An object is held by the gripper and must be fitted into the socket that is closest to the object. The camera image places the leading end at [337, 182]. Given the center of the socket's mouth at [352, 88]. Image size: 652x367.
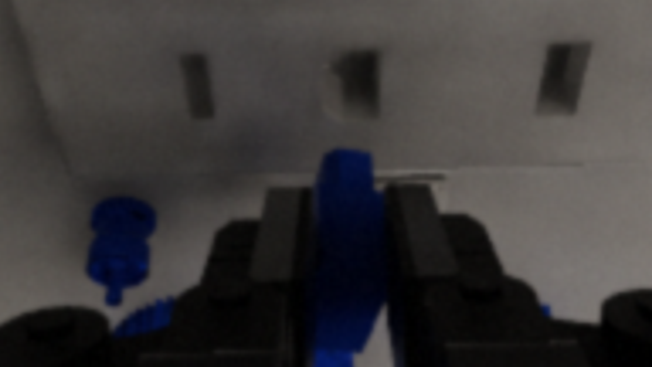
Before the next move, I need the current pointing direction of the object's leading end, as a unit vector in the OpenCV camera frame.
[-0.04, -0.68, 0.74]

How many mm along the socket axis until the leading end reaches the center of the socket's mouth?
14.9 mm

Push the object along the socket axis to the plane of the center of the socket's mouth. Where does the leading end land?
[335, 116]

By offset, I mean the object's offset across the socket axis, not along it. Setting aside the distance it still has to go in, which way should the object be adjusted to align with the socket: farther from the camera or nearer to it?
Nearer

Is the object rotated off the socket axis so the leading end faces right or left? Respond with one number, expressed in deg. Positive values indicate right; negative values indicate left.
0

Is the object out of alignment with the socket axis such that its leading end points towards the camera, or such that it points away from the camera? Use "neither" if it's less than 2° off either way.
Away

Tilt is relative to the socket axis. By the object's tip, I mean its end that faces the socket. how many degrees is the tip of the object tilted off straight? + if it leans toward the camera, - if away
-5°

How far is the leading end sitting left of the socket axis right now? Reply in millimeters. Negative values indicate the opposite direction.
+3.3

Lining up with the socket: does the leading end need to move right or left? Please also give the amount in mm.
3.3 mm right
